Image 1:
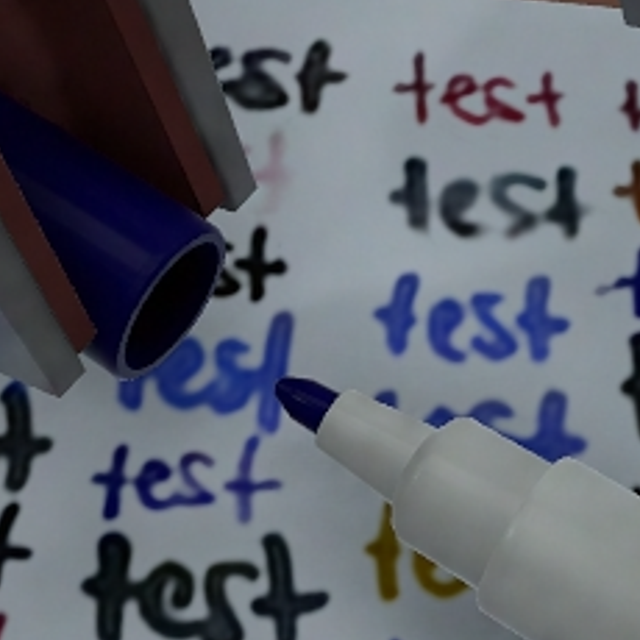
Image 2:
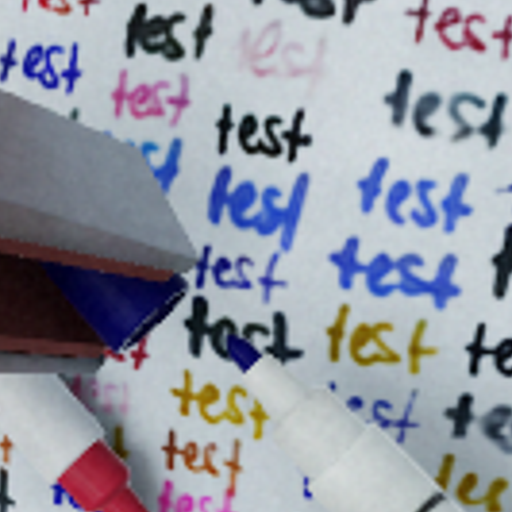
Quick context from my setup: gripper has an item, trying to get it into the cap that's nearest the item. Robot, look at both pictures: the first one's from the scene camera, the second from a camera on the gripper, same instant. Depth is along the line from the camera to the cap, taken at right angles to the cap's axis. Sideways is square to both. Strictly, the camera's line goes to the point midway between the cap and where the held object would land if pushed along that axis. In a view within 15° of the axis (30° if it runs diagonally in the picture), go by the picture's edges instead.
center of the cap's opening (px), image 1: (172,306)
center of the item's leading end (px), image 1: (274,381)
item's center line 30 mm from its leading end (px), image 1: (553,550)
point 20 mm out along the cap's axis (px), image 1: (352,428)
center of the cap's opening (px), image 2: (154,321)
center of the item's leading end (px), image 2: (226,334)
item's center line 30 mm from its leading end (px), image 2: (352,467)
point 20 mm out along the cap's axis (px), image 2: (240,414)
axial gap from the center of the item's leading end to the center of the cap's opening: 9.2 mm
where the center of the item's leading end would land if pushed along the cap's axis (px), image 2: (189,293)
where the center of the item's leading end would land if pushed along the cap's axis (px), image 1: (197,329)
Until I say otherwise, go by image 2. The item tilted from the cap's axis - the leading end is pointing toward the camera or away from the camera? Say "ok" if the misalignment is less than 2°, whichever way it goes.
away
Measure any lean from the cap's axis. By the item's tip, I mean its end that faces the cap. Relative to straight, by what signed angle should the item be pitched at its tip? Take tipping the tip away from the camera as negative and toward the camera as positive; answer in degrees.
+3.7°
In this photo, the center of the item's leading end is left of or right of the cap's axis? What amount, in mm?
right, 7.2 mm
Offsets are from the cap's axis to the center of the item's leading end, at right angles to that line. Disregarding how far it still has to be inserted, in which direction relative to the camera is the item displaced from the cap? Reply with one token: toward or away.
away
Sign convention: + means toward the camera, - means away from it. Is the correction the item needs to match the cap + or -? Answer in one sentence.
The correction is +.
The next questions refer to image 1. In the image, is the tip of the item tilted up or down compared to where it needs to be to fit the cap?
down
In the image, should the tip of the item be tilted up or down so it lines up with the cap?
up
